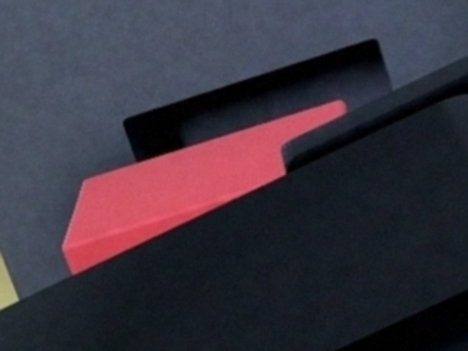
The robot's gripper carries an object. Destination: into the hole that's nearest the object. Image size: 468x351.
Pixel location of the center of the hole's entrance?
x=270, y=141
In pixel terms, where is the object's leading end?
x=233, y=199
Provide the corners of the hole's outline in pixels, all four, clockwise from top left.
x=120, y=119, x=377, y=36, x=417, y=163, x=166, y=243
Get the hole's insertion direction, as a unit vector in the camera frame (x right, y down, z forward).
[-0.03, -0.20, 0.98]
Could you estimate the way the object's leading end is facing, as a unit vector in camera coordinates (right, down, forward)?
[-0.05, -0.28, 0.96]
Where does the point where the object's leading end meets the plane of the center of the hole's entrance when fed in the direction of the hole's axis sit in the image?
x=235, y=179
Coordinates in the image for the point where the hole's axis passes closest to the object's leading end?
x=269, y=159
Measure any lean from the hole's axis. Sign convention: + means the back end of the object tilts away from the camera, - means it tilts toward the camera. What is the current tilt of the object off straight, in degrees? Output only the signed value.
+4
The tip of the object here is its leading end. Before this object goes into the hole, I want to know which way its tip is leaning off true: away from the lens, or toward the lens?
Toward the lens
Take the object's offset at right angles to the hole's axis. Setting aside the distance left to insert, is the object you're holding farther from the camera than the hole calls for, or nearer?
Farther
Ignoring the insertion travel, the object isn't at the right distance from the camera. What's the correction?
Bring it closer to the camera.
